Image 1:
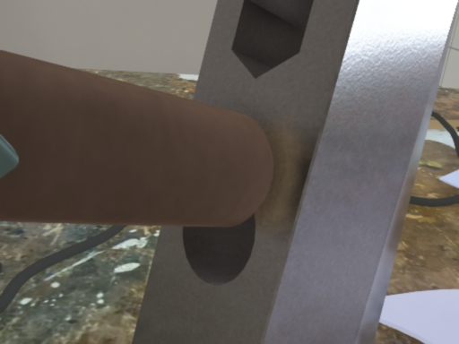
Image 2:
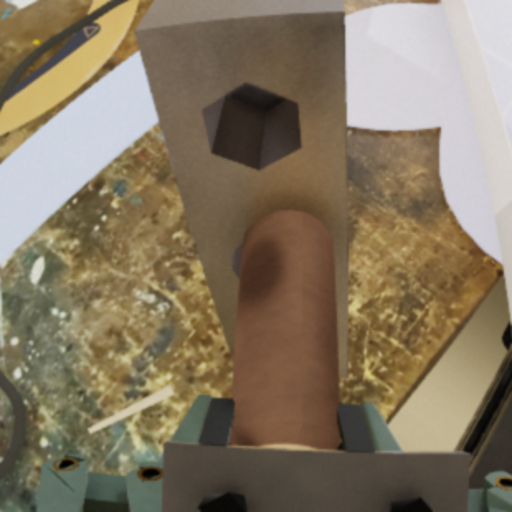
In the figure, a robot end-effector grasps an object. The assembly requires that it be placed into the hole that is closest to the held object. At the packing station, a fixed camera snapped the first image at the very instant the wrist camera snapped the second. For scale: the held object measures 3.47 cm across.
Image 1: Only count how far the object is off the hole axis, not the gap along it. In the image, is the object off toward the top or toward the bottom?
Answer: Top
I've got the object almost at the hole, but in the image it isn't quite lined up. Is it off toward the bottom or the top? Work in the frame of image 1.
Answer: top
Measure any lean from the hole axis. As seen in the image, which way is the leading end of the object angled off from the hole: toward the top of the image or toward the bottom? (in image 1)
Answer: top
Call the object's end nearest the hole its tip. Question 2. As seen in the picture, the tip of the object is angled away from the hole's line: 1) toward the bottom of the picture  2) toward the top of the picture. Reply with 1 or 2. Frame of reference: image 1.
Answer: 2
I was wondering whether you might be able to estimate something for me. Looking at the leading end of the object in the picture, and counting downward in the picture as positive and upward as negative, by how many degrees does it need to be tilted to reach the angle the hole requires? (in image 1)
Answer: +2°
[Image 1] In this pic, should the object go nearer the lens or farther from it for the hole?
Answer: Farther
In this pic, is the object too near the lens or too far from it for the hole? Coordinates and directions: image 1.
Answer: Too near
